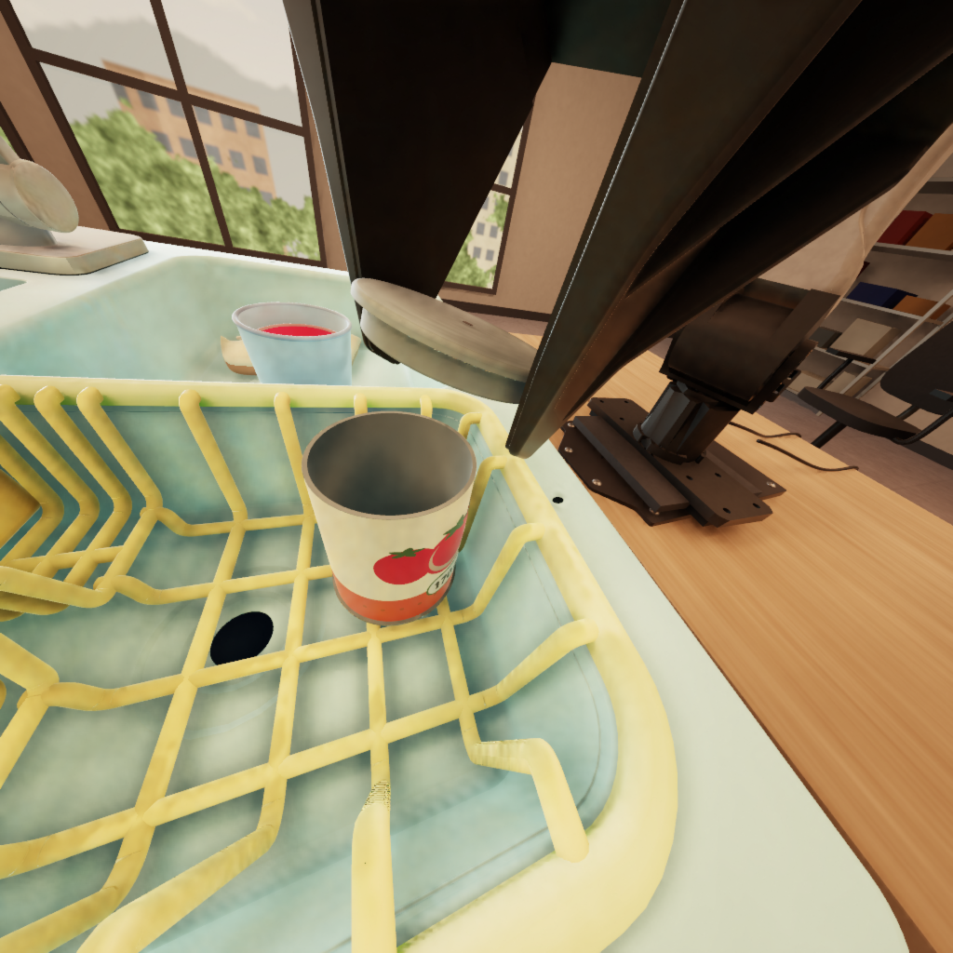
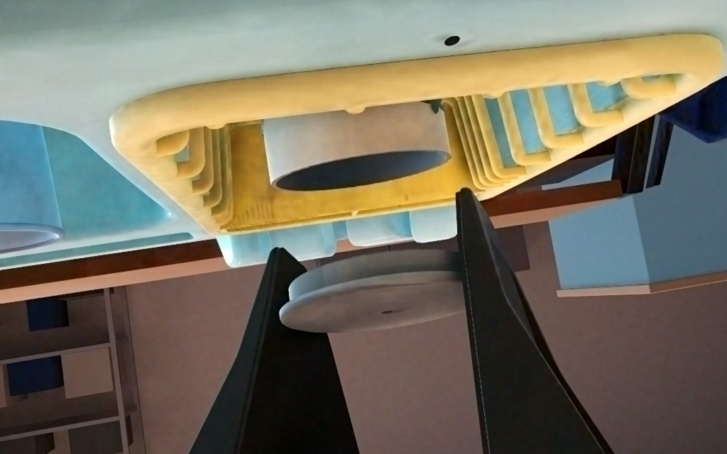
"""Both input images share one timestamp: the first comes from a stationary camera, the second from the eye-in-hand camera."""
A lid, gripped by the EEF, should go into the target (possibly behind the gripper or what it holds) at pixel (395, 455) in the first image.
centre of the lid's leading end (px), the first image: [456, 358]
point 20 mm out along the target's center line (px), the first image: [395, 386]
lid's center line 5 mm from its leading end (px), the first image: [464, 335]
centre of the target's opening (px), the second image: [361, 171]
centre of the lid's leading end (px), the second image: [382, 278]
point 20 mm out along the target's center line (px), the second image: [374, 252]
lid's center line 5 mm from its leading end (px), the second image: [385, 300]
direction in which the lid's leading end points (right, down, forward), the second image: [-0.13, -0.94, 0.33]
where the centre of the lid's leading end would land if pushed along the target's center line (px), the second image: [363, 160]
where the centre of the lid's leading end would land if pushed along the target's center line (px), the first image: [443, 451]

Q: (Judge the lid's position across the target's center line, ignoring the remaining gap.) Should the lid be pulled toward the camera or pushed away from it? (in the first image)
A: pulled

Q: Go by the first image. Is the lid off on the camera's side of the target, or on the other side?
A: the other side

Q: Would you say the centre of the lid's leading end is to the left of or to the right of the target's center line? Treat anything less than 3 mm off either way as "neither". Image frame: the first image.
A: right

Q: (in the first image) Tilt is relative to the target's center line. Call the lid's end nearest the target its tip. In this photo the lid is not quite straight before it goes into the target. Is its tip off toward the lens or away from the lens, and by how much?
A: Toward the lens, 6°

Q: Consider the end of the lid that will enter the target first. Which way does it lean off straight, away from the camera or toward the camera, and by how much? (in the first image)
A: Toward the camera, 6°

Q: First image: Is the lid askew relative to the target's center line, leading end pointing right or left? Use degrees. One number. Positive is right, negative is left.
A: -12
